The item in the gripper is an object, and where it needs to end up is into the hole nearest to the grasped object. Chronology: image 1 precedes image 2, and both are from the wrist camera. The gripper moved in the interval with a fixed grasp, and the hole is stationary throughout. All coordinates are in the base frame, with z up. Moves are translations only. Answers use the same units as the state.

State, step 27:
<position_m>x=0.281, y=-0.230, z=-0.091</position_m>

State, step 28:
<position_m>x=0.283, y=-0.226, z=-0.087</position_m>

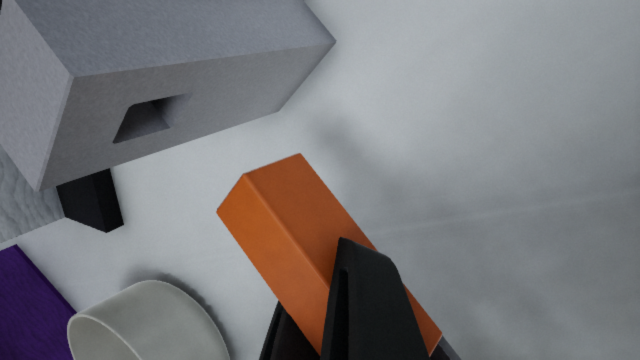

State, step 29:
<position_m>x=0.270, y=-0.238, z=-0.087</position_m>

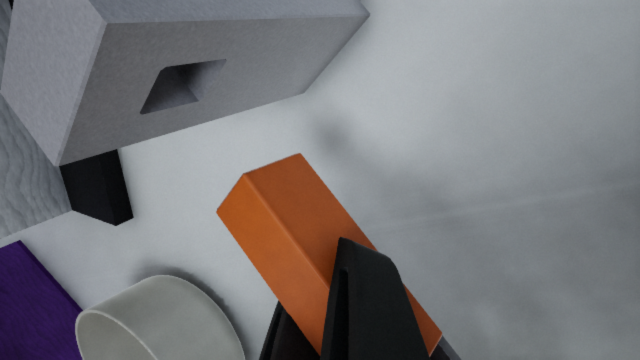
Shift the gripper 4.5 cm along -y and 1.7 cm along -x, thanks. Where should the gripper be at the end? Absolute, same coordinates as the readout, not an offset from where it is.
x=0.253, y=-0.283, z=-0.087
